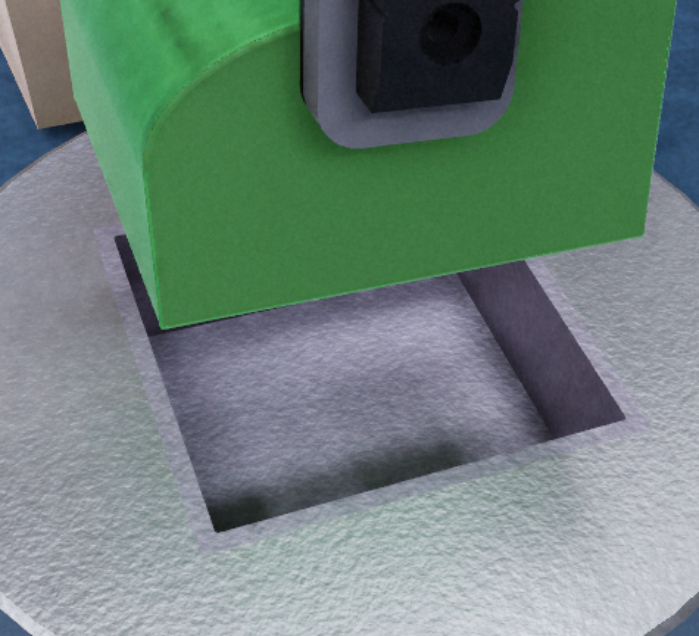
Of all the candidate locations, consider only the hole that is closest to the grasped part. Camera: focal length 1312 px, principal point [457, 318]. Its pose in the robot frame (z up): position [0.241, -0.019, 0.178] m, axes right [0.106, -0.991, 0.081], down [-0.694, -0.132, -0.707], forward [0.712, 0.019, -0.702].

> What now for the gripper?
Tilt the grasped part's top 2° right and 9° toward the camera, pivoting on its lower end. Move the grasped part 3.5 mm right and 2.7 mm away from the camera. Then slide it straight in.

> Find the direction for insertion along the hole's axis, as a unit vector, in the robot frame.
[0.00, 0.00, -1.00]

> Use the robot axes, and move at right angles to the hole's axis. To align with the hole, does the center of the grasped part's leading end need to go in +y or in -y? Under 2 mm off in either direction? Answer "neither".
-y

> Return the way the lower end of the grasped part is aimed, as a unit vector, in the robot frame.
[-0.16, -0.06, -0.99]

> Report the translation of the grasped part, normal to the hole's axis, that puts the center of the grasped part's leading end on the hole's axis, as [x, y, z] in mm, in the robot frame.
[3.2, -3.1, 0.0]

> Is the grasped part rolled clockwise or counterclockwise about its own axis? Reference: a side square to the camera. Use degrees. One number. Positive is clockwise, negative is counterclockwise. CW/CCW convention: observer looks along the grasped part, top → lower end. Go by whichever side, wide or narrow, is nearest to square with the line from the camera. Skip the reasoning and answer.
-18

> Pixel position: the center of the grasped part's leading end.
[339, 163]

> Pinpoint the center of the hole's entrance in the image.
[358, 323]

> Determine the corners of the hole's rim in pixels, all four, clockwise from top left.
[113, 236], [464, 167], [627, 419], [215, 533]

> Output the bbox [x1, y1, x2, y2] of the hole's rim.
[113, 167, 627, 533]

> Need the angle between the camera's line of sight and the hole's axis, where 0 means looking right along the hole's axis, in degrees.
45°

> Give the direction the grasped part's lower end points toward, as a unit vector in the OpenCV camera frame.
[-0.04, 0.81, 0.58]

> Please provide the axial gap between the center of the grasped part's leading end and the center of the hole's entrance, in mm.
34.2 mm

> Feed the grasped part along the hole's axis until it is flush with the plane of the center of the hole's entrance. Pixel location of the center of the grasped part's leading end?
[335, 335]
